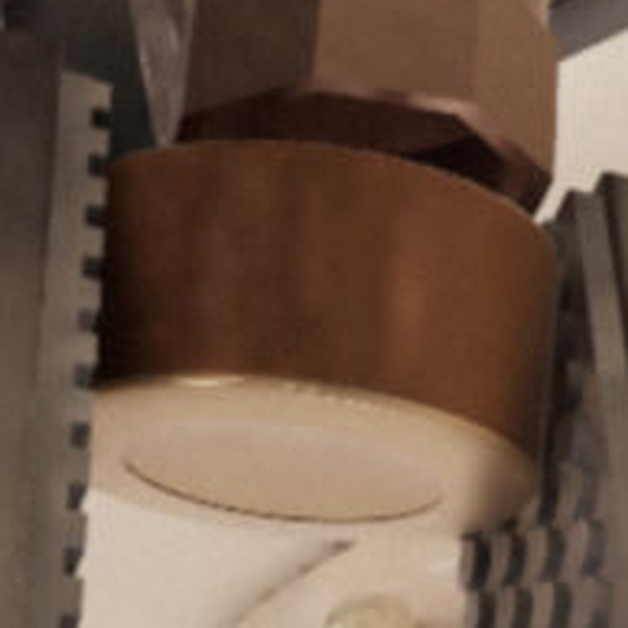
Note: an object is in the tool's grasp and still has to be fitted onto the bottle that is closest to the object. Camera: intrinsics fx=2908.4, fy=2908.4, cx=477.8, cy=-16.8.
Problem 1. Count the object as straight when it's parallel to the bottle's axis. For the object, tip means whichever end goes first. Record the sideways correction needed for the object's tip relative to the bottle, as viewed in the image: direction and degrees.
Left, 2°
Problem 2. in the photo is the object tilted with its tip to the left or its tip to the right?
right
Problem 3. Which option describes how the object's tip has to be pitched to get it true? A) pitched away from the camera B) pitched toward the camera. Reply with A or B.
A
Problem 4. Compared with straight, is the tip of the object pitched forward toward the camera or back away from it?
The tip is pitched forward toward the camera.
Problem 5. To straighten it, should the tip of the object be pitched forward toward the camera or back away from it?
The tip should be pitched back away from the camera.
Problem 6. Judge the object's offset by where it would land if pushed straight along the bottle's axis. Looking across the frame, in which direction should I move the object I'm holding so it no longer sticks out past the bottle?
To the right.
